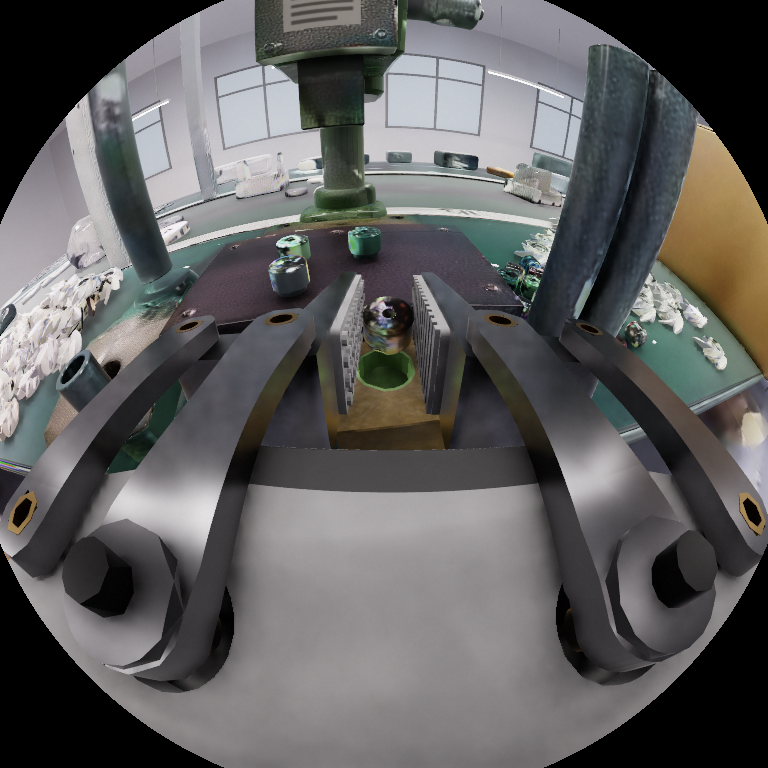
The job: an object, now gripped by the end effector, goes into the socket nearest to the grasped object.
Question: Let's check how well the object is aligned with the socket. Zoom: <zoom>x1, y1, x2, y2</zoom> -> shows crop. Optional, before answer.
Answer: <zoom>300, 270, 430, 400</zoom>
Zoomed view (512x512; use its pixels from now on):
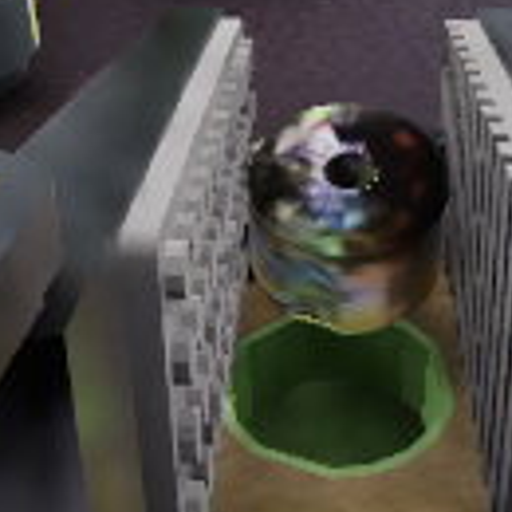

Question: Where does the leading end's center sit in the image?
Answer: (346, 280)

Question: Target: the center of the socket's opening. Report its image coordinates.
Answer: (336, 384)

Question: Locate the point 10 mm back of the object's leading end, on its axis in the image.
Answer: (347, 217)

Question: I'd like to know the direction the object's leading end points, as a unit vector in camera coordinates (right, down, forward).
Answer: [0.00, 0.47, 0.88]

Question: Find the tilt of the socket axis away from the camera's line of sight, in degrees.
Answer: 43

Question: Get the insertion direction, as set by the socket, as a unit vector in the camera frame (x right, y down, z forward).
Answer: [0.00, 0.64, 0.77]

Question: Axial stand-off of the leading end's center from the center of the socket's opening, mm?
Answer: 4.2 mm

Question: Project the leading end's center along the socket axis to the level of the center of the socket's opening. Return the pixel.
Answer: (346, 311)

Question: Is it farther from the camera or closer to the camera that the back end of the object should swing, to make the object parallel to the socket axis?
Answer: farther

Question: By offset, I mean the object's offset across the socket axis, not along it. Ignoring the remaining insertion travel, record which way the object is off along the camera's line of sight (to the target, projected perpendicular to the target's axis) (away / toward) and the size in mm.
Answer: Away, 10.5 mm

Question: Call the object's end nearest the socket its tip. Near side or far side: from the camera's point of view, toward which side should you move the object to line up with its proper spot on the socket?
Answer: Near side
